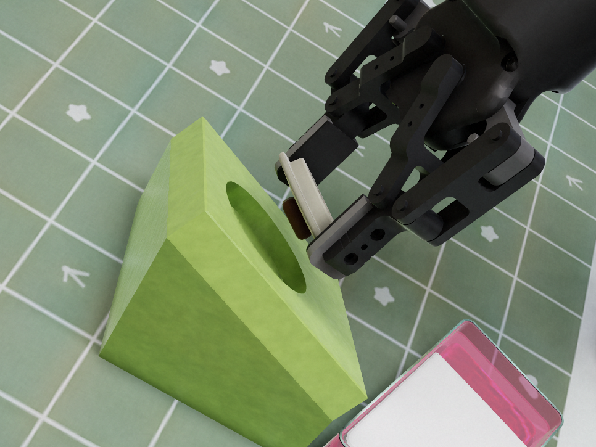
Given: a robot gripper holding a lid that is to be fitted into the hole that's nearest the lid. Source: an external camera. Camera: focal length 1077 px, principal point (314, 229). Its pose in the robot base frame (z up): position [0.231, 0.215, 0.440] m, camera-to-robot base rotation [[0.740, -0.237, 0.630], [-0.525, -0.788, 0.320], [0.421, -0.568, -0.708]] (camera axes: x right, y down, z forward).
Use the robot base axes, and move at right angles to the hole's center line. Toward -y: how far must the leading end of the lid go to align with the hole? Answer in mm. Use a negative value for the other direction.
-2
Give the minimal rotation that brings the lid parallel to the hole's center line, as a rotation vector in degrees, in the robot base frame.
[-5, -11, 3]
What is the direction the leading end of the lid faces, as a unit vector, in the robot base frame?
[-0.75, 0.15, -0.65]
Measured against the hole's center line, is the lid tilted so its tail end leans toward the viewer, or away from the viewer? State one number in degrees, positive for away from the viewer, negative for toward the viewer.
8
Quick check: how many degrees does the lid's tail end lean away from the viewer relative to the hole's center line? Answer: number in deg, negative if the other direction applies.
8
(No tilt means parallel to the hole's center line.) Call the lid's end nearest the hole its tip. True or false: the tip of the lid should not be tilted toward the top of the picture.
True
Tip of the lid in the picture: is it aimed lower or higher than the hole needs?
higher
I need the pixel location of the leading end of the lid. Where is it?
(289, 221)
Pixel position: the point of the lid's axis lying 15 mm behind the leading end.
(319, 207)
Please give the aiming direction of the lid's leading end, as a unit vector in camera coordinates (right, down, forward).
[-0.90, 0.43, 0.04]
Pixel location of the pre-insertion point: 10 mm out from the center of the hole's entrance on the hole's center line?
(284, 225)
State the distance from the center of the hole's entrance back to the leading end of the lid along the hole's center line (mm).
14 mm
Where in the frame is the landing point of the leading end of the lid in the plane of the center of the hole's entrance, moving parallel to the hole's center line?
(265, 238)
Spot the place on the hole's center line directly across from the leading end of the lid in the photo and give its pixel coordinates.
(291, 220)
